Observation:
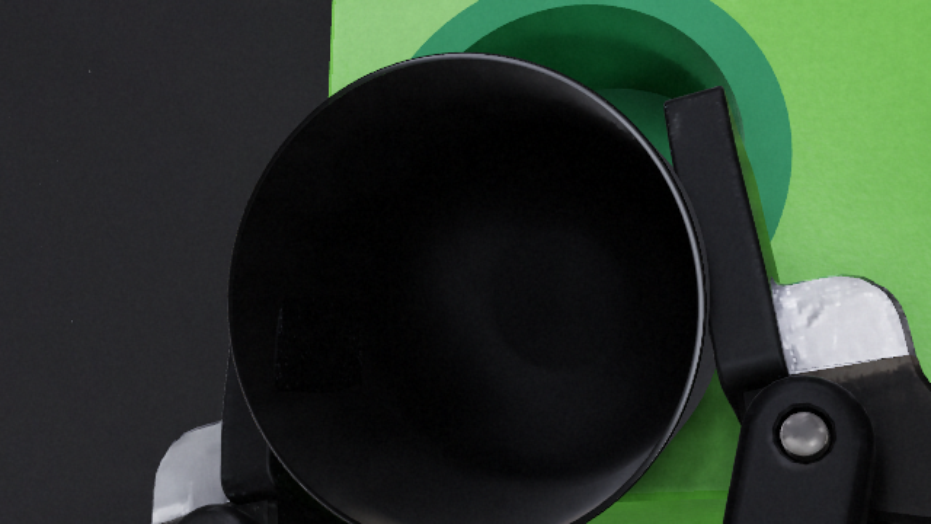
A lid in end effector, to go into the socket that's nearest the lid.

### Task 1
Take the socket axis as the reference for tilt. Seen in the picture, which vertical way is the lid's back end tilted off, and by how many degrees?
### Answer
Down, 16°
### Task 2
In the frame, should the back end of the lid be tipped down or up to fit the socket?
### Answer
up
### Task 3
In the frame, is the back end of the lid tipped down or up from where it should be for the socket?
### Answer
down
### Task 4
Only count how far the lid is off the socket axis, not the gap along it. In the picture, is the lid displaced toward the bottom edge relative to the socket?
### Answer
Yes
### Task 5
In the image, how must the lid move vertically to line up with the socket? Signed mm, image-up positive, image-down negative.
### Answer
+24.5 mm
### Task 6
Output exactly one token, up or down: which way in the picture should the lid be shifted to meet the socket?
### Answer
up
